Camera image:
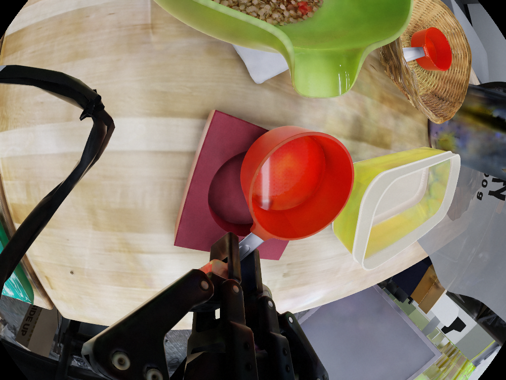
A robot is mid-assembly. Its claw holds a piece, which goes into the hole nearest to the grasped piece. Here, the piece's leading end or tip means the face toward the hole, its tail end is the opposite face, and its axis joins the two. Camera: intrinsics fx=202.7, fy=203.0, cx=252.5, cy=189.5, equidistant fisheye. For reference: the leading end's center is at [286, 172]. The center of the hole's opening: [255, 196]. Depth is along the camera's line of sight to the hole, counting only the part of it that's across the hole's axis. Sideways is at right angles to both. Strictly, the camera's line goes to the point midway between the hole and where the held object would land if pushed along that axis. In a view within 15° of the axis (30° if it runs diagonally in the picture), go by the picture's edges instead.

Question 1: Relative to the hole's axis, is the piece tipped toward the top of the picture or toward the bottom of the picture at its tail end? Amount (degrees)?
Down, 4°
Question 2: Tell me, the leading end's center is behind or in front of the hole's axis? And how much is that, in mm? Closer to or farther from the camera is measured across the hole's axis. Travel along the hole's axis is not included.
Behind, 2.4 mm
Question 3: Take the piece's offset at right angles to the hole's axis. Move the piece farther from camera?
No
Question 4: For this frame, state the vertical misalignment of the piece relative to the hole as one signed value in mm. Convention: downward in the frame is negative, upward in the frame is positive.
+29.1 mm
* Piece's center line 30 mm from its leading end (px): [304, 189]
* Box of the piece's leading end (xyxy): [240, 125, 325, 212]
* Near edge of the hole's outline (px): [220, 167]
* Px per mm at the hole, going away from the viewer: 1.1
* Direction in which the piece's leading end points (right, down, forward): [-0.24, -0.42, 0.87]
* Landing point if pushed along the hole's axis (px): [283, 170]
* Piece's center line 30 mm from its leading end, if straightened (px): [307, 187]
